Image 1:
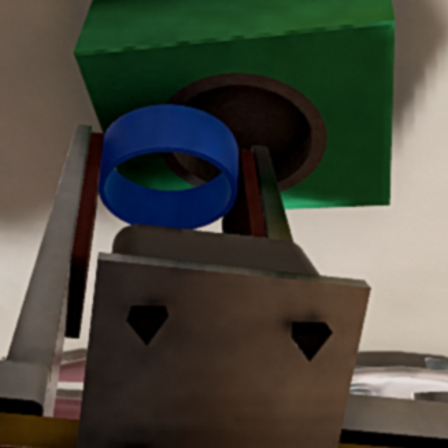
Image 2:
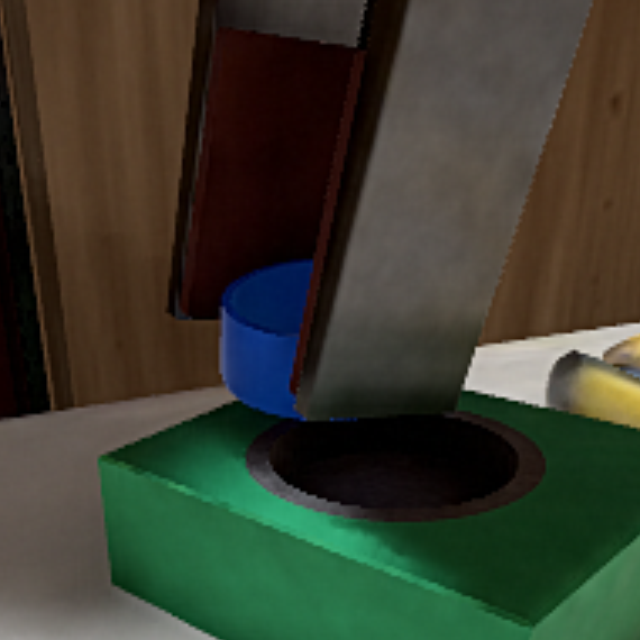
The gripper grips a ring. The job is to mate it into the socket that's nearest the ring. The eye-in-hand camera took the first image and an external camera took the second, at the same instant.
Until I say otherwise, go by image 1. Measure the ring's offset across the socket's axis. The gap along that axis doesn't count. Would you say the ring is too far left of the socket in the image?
Yes

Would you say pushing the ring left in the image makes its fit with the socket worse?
Yes

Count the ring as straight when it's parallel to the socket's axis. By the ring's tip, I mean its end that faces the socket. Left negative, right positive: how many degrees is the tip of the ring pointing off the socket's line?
-5.9°

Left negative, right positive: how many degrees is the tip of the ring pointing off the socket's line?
-5.9°

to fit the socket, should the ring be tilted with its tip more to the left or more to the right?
right

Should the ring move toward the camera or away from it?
away

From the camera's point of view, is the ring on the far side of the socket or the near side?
The near side

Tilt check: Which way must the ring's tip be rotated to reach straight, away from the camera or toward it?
The tip must be rotated 4.2° away from the camera.

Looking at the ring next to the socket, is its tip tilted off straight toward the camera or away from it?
Its tip is tilted off toward the camera.
